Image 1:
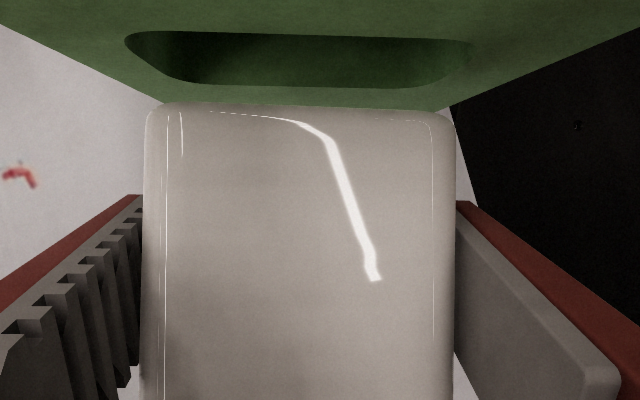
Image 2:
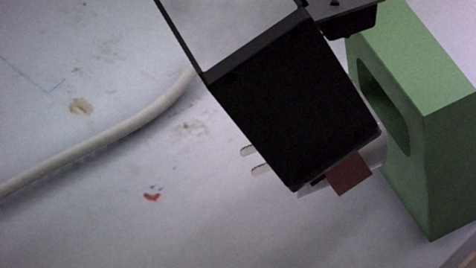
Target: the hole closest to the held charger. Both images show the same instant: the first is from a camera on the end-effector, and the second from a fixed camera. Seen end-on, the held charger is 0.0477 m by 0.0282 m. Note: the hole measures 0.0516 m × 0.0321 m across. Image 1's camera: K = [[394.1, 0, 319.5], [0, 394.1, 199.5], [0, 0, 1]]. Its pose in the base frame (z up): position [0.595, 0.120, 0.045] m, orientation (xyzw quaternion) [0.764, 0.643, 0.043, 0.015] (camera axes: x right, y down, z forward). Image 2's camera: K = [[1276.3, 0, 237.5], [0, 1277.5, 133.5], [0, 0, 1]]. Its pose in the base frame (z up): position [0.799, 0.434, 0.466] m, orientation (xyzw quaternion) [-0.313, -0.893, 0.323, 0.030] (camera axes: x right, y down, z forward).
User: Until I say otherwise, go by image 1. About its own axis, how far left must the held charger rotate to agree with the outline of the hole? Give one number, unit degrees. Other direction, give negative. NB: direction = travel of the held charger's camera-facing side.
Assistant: 2.2
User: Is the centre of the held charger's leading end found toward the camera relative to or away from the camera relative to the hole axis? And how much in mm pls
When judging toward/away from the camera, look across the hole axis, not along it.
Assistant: Away, 0.7 mm
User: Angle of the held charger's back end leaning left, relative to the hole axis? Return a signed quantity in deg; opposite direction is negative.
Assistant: 0.6
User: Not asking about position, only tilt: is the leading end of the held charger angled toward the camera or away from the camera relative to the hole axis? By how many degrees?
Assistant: Away, 5.6 degrees
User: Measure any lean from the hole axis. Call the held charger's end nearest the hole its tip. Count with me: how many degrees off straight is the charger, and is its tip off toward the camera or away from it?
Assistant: 5.6 degrees, away from the camera.
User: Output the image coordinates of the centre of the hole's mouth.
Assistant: (304, 67)
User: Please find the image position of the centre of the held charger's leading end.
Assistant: (303, 122)
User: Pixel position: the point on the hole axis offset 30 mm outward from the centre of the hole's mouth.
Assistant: (302, 243)
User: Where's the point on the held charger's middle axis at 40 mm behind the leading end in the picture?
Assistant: (299, 356)
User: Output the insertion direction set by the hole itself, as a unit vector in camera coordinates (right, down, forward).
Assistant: [0.01, -1.00, -0.08]
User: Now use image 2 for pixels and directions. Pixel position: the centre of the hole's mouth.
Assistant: (383, 107)
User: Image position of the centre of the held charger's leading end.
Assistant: (366, 116)
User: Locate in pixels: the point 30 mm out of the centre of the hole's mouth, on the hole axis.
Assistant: (328, 133)
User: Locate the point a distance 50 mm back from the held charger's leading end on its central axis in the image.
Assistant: (272, 153)
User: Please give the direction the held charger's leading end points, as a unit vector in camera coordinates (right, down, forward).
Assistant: [0.91, -0.36, 0.22]
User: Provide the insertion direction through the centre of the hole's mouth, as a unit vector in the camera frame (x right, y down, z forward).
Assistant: [0.89, -0.42, 0.15]
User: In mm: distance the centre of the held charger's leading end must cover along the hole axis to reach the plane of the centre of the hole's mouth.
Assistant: 9.1 mm
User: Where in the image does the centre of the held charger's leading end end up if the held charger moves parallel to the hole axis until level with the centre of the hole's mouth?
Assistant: (383, 108)
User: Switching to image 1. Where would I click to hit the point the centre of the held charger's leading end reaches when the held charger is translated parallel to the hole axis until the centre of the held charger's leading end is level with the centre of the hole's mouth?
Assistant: (303, 68)
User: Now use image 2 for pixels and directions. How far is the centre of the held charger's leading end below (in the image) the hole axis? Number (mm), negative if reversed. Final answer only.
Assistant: 0.4
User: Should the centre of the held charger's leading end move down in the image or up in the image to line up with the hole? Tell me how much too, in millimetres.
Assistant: Up, 0.4 mm
